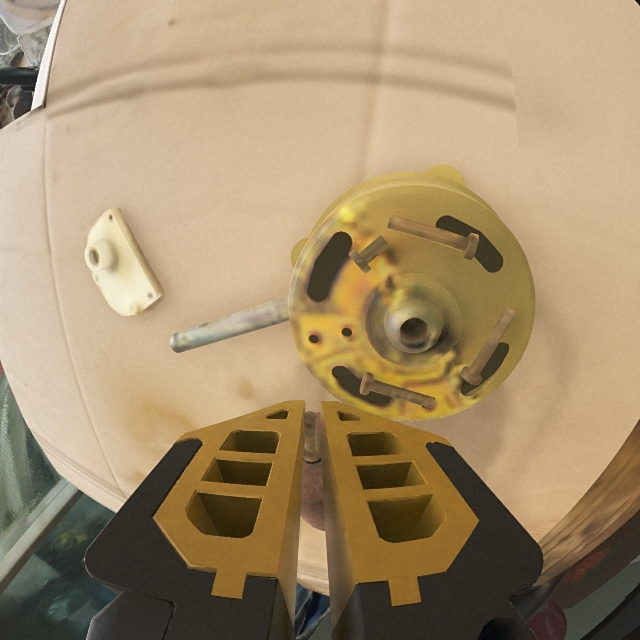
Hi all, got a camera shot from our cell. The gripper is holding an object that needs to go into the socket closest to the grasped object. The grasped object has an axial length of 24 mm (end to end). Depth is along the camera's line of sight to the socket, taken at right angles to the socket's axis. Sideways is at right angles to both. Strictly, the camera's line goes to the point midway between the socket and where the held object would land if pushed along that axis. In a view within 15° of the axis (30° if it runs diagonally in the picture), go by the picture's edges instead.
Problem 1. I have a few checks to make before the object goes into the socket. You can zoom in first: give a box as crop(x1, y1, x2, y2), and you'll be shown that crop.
crop(260, 390, 360, 490)
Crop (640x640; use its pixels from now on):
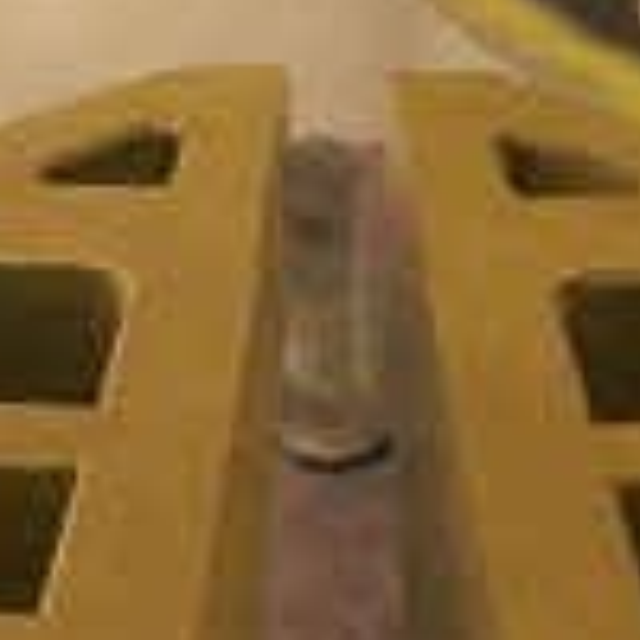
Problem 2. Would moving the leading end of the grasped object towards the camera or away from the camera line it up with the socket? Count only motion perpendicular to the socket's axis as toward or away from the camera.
Away
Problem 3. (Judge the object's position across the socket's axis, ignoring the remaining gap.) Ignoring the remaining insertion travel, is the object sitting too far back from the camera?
No.
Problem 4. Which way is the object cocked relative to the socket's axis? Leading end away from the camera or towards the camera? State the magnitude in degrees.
Away, 11°
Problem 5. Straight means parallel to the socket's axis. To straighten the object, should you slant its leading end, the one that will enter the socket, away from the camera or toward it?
toward
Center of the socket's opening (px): [344, 408]
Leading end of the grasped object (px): [331, 405]
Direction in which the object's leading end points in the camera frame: [0.00, 0.75, 0.66]
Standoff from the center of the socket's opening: 5 mm
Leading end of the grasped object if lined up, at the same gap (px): [320, 364]
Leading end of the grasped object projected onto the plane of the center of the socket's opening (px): [356, 448]
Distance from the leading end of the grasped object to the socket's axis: 3 mm
